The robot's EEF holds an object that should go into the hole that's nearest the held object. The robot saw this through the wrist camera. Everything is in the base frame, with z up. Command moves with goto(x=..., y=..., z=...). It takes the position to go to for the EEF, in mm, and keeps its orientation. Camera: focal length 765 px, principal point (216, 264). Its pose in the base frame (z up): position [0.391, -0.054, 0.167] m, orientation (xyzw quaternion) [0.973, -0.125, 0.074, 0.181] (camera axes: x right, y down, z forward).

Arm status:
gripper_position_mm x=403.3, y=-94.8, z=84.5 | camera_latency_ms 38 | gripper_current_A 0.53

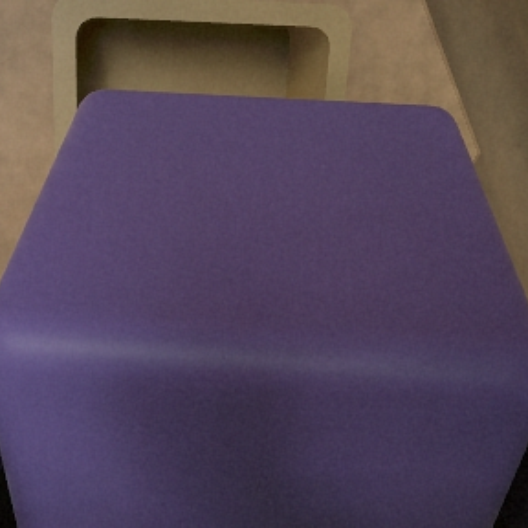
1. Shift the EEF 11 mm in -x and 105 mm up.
goto(x=392.3, y=-94.8, z=189.5)
